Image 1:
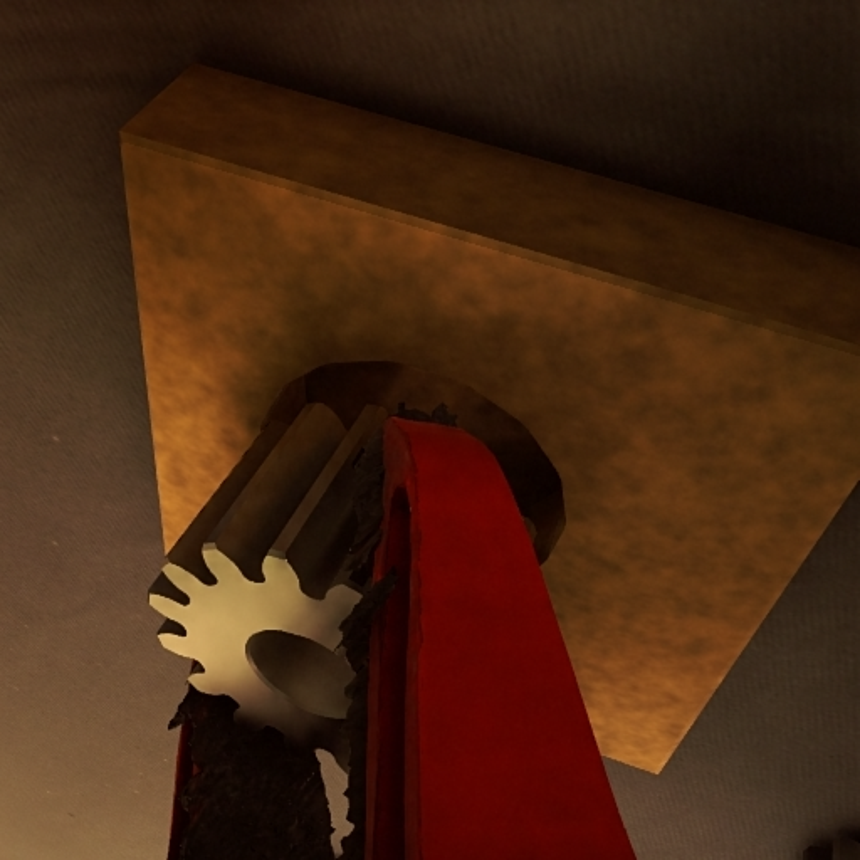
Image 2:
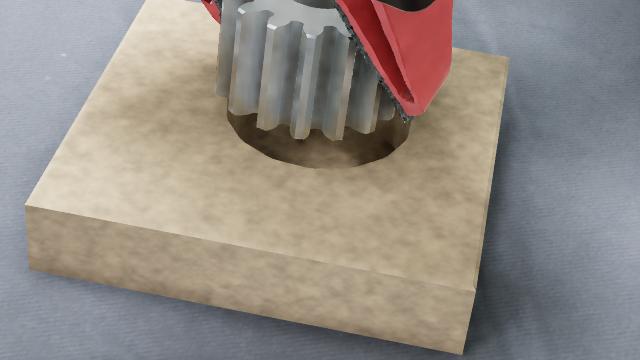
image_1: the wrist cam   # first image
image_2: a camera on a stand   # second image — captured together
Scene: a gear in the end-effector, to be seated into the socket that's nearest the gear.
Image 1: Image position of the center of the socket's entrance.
x=408, y=485
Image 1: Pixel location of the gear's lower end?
x=390, y=524
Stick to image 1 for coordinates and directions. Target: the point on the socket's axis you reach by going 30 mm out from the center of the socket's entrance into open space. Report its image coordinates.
x=326, y=673
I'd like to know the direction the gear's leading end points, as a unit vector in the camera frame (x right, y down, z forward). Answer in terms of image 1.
[0.36, -0.63, 0.69]
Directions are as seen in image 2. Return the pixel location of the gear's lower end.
x=306, y=91
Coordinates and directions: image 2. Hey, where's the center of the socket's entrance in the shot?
x=319, y=111
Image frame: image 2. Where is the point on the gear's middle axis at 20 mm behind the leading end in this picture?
x=316, y=13
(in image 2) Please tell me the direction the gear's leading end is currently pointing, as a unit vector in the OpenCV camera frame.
[-0.12, 0.82, 0.55]
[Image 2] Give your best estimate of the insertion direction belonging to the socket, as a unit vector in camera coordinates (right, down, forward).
[-0.09, 0.78, 0.62]
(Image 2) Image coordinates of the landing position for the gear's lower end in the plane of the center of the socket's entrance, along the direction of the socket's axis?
x=304, y=107
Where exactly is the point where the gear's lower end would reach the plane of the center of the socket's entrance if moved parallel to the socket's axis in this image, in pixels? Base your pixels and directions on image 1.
x=401, y=500
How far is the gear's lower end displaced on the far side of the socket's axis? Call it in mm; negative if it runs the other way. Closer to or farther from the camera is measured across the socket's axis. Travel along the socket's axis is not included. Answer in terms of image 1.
3.5
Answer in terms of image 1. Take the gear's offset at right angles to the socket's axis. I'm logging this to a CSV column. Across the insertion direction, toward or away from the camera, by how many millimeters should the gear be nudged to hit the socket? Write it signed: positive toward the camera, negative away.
3.5
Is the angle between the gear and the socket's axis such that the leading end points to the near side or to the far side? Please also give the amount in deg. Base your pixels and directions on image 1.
Far side, 0.4 deg
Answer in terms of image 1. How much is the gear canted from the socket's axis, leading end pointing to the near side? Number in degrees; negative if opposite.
-0.4
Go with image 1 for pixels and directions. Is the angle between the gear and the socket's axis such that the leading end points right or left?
Right
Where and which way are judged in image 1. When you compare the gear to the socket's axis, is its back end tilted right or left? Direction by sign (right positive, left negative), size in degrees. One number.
-4.6
